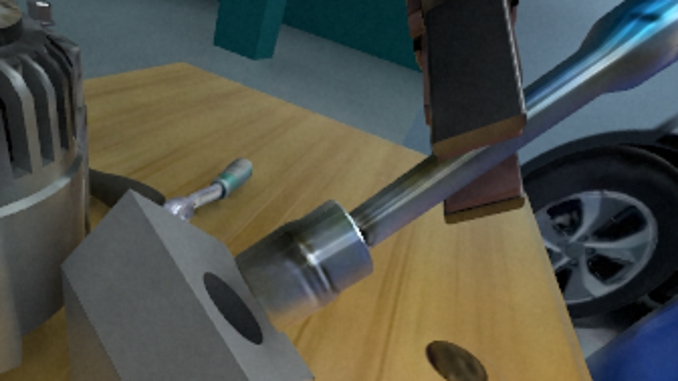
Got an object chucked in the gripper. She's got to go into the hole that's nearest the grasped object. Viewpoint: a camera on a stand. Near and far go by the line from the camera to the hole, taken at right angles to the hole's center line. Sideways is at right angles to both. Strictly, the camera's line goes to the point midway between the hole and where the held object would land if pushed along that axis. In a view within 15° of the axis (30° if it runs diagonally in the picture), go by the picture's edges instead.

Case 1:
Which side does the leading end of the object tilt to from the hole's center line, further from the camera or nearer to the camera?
Nearer
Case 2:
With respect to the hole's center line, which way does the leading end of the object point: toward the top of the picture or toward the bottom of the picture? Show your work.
Leading end at (257, 295)
50 mm back along its center line: (393, 210)
If it were straight, that would be at (386, 190)
The difference has a component of 20.3 px toward the bottom of the picture
At about 3.26 px/mm, that's 20.3 / 3.26 = 6.2 mm
Its tail end leans asin(6.2 / 50) = 7° that way, so its leading end points toward the top of the picture
Answer: Up
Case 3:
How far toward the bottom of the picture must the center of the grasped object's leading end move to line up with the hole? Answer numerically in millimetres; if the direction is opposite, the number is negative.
-1.7
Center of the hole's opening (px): (234, 308)
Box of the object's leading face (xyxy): [233, 256, 280, 333]
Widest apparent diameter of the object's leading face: 89 px
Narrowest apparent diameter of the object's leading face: 9 px
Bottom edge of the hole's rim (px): (262, 343)
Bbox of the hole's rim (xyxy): [202, 272, 263, 344]
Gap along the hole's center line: 8.9 mm
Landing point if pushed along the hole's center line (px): (238, 310)
